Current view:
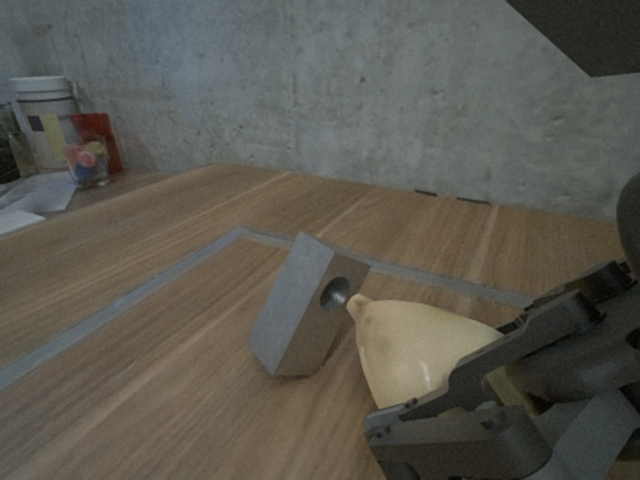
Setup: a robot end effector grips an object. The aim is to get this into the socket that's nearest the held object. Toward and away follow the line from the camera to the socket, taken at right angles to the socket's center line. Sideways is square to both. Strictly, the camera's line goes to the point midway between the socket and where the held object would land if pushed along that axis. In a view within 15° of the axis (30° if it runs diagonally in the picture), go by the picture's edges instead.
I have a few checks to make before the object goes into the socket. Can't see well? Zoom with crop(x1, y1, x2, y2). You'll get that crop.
crop(270, 190, 480, 400)
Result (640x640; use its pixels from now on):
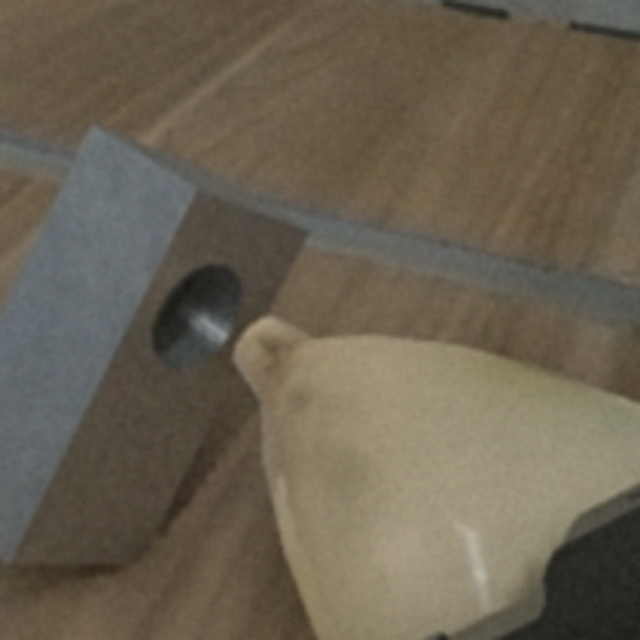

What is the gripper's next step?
Tilt the object's tail end 5° up in the image and 6° closer to the camera, pivoting on its leading end. Move the object 3.0 mm down in the image and 2.5 mm closer to the camera. Then guide it straight in.
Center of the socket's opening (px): (198, 316)
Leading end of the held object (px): (253, 338)
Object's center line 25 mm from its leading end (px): (345, 421)
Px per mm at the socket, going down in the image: 5.0
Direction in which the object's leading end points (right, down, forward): [-0.59, -0.48, 0.64]

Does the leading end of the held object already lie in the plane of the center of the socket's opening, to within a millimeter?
No
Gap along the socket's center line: 12.2 mm
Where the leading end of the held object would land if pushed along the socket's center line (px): (213, 309)
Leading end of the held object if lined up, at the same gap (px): (238, 346)
